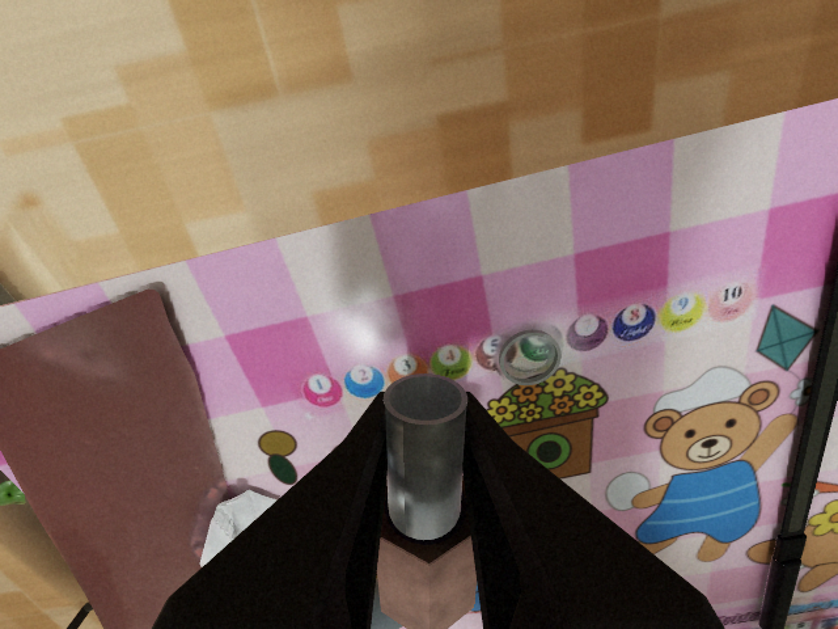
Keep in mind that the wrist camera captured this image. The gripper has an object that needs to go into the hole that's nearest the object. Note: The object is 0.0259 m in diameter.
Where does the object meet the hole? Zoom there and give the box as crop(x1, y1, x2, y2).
crop(350, 360, 580, 590)
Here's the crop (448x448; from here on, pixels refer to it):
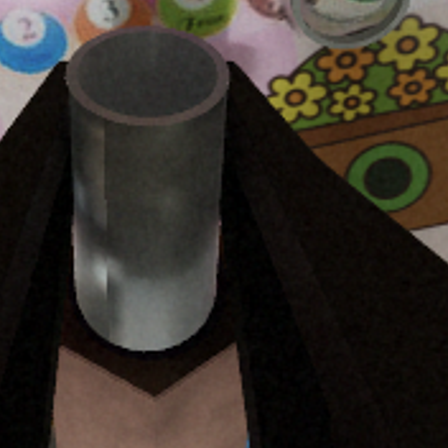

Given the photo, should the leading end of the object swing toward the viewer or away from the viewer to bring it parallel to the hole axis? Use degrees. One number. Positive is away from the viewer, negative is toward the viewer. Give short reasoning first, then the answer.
Leading end at (145,281)
30 mm back along its center line: (146,154)
If it were straight, that would be at (144,156)
The difference has a component of 2.1 px away from the viewer
At about 4.37 px/mm, that's 2.1 / 4.37 = 0.5 mm
Its tail end leans asin(0.5 / 30) = 1° that way, so its leading end points toward the viewer
=> 1

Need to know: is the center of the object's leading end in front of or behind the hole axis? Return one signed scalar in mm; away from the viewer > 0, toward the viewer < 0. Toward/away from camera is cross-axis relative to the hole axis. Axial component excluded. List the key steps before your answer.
Leading end at (145,281), hole at (148,279)
Gap along the axis ≈ 3.4 mm
Pushed straight in, it lands at (145,294)
Its miss has a component of 14.8 px toward the viewer
Scale that way ≈ 4.83 px/mm
Offset = 14.8 / 4.83 = 3.1 mm
=> -3.1

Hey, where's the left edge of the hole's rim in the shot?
(79,279)

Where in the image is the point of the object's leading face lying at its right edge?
(215,282)

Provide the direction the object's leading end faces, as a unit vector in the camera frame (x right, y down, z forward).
[0.00, 0.92, 0.38]

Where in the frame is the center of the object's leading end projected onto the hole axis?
(148,266)
